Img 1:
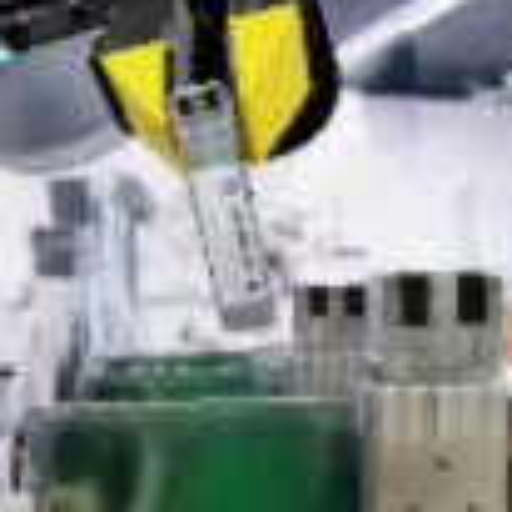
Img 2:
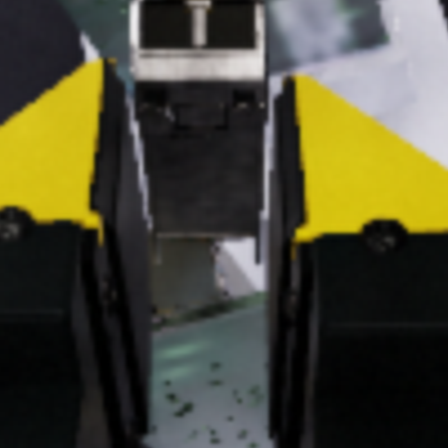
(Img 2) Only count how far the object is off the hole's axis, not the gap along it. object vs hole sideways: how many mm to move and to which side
7.3 mm, left
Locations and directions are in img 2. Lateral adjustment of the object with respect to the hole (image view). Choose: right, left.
Left
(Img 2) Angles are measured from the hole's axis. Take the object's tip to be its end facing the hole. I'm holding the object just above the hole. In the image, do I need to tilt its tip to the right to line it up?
Yes
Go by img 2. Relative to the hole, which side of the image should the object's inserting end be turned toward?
Right
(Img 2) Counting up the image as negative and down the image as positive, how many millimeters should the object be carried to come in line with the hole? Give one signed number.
+3.3 mm
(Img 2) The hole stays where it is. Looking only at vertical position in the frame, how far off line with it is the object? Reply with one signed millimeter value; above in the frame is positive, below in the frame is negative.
+3.3 mm
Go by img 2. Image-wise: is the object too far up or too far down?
Too far up
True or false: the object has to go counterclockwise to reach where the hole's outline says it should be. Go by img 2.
True.
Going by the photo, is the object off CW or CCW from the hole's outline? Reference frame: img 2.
It's off 12° CW.
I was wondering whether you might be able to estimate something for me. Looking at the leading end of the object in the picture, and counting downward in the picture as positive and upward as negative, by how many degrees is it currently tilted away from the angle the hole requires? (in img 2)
+5°
